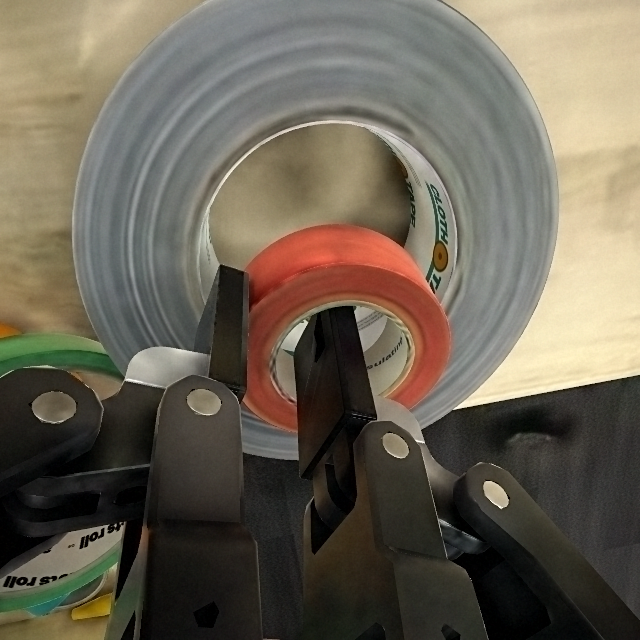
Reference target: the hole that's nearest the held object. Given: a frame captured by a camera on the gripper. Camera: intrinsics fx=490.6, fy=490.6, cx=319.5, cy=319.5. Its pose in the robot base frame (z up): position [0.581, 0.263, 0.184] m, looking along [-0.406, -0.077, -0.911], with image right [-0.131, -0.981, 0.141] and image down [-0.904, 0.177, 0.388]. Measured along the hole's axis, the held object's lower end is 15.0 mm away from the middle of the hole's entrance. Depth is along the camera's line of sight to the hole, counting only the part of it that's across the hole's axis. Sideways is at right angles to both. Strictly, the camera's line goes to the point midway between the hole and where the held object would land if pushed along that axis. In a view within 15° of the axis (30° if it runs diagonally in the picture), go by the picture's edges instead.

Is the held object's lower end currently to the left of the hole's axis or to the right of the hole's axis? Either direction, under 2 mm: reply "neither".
left
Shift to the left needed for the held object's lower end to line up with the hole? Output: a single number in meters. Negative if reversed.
-0.0068
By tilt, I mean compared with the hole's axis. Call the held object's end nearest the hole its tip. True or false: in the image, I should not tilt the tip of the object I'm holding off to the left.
False
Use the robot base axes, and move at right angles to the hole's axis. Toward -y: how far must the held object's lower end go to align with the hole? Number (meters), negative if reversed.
0.0041
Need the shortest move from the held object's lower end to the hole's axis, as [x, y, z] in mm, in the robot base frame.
[9.9, -4.1, 0.0]
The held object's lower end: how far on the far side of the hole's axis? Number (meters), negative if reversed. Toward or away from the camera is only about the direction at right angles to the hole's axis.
0.0082
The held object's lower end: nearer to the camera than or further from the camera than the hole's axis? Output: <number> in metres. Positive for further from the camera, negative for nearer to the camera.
0.0082
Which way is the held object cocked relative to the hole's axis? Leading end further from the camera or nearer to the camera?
nearer
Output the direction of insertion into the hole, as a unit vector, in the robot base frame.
[0.00, 0.00, -1.00]
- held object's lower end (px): (329, 317)
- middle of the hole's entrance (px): (331, 263)
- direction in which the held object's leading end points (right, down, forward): [-0.12, -0.58, 0.81]
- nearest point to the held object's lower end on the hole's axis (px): (340, 280)
